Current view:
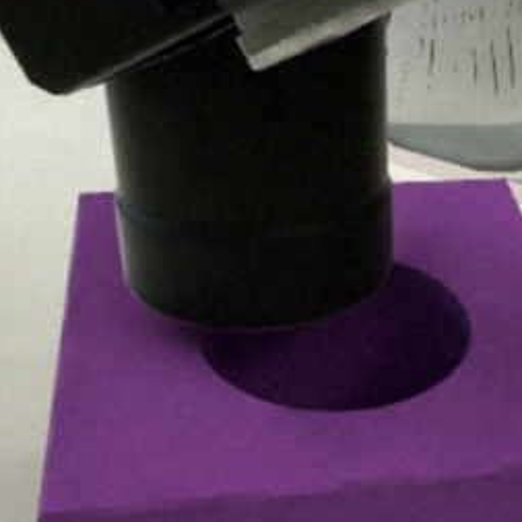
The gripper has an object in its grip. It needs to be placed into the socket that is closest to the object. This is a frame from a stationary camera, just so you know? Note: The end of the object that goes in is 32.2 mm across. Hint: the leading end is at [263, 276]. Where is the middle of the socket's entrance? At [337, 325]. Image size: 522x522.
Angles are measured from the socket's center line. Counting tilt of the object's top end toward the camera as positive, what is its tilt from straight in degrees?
-7°

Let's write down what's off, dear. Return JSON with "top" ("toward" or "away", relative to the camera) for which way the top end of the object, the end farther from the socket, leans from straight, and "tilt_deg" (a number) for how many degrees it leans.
{"top": "away", "tilt_deg": 7}

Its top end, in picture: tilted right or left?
left

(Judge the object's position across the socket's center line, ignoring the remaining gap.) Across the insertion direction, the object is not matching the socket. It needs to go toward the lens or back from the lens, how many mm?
Toward the lens, 6 mm.

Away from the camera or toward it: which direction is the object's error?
Away from the camera.
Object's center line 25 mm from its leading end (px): [249, 77]
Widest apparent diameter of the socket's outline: 273 px
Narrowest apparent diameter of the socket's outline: 157 px
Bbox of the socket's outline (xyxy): [197, 254, 471, 411]
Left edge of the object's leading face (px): [127, 281]
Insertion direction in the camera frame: [-0.11, 0.83, 0.55]
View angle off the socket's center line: 55 degrees
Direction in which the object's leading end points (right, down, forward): [-0.05, 0.89, 0.45]
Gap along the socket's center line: 0.3 cm
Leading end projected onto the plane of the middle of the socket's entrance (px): [264, 298]
